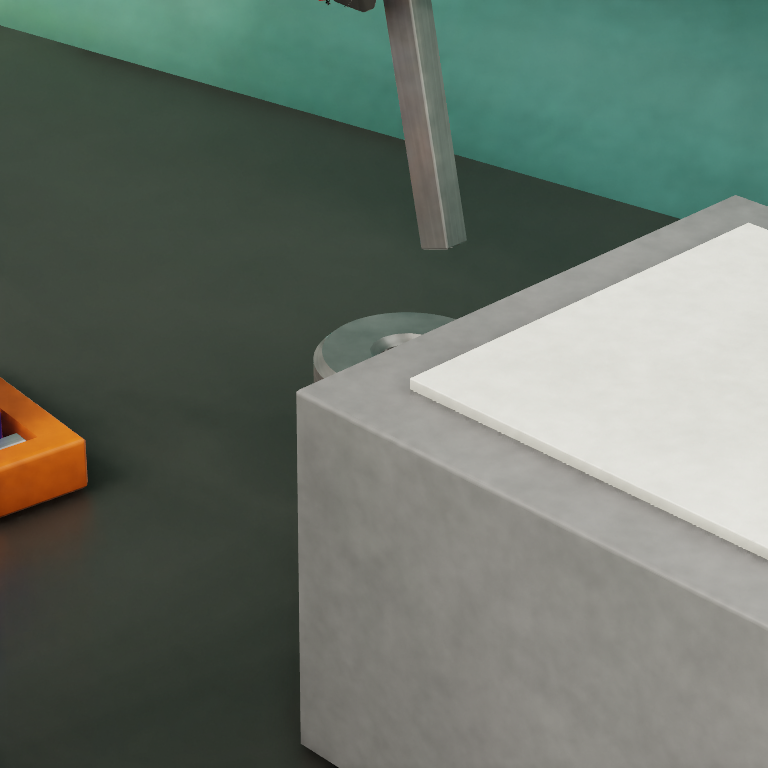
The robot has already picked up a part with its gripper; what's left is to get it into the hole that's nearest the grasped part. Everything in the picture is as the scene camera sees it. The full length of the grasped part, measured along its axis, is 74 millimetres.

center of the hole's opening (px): (408,350)
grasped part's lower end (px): (444,245)
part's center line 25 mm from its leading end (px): (428,137)
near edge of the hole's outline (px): (407,367)
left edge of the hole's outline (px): (372,349)
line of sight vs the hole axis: 63 deg
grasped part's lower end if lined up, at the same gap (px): (409,248)
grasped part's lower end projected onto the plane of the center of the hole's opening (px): (442,348)

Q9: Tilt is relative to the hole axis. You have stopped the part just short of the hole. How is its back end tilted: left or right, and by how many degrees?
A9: Left, 9°

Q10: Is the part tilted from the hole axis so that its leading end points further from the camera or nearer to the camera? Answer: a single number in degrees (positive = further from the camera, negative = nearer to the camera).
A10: -13

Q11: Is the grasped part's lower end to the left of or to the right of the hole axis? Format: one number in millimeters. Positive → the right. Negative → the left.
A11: 7.9

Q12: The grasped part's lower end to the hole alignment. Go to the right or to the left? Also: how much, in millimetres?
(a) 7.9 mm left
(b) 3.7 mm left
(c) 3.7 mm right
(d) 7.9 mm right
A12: a

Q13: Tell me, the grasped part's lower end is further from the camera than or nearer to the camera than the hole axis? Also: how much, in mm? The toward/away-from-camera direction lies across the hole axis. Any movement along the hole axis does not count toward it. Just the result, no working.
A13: further, 1.5 mm
